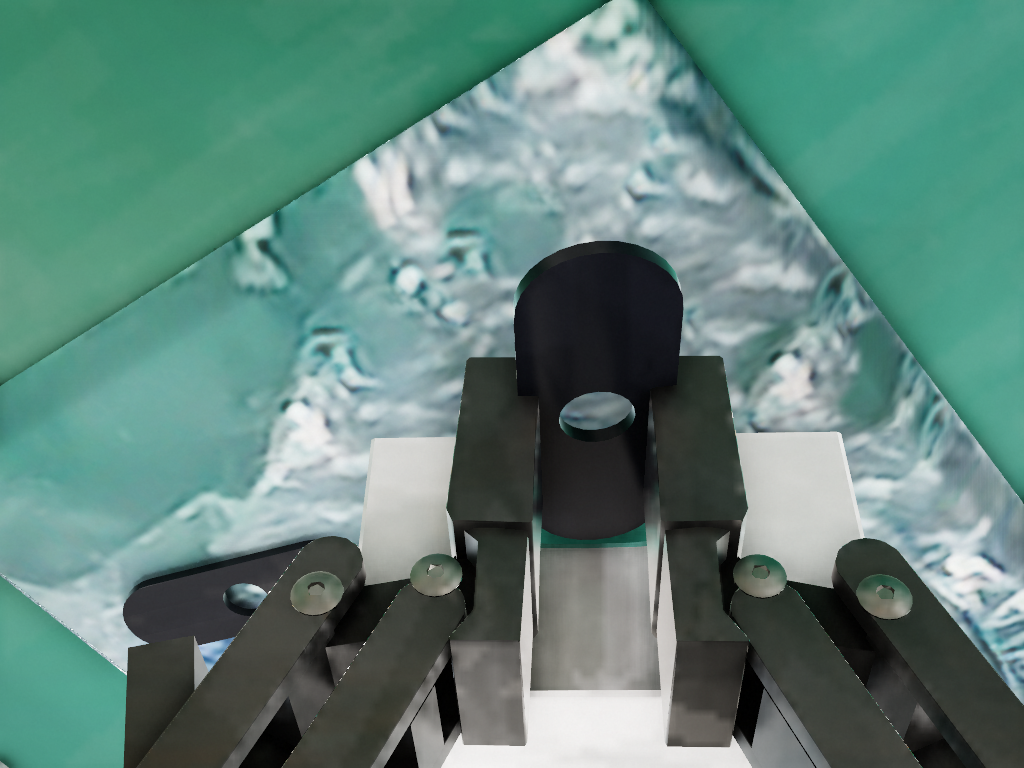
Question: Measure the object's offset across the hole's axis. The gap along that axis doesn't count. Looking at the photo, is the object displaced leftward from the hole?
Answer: No
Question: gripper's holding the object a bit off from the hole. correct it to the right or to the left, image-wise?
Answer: to the left
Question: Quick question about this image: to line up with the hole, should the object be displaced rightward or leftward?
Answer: It should be displaced leftward.
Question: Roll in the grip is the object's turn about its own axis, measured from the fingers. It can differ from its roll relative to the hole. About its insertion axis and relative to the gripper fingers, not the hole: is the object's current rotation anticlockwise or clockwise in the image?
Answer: anticlockwise
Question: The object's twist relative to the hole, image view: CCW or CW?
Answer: CCW
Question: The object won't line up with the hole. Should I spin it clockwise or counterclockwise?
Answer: Spin it 4° clockwise.
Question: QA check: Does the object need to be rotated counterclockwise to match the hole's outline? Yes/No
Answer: No
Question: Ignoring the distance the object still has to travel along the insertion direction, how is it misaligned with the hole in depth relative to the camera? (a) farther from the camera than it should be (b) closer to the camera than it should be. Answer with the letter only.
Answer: b
